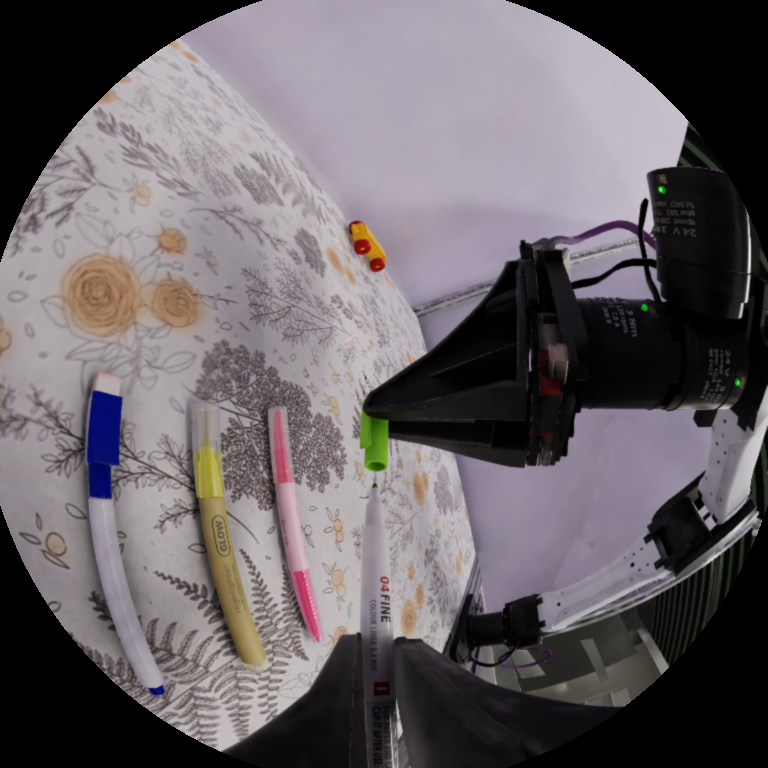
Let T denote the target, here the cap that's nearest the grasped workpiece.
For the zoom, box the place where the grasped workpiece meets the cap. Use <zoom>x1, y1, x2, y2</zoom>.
<zoom>320, 440, 440, 560</zoom>
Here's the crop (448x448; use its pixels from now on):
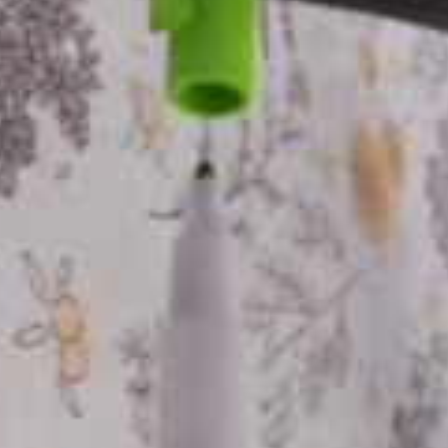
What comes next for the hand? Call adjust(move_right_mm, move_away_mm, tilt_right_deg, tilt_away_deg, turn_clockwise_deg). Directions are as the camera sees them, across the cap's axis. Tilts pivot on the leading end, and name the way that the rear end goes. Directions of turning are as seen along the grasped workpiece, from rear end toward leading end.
adjust(0.2, 5.9, -2, 12, 0)
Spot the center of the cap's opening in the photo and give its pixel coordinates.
(208, 98)
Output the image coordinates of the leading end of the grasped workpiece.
(205, 160)
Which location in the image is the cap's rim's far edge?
(208, 113)
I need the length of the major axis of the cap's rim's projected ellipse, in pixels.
67 px
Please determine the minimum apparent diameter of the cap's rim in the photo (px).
31 px
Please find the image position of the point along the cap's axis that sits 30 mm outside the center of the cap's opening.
(201, 327)
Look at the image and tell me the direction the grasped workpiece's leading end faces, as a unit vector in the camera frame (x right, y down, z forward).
[-0.02, -0.54, 0.84]
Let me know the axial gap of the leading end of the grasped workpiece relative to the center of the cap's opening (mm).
11 mm
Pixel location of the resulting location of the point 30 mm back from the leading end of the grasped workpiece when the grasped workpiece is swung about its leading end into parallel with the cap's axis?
(197, 414)
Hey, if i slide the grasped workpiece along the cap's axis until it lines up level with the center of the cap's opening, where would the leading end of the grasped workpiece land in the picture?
(208, 75)
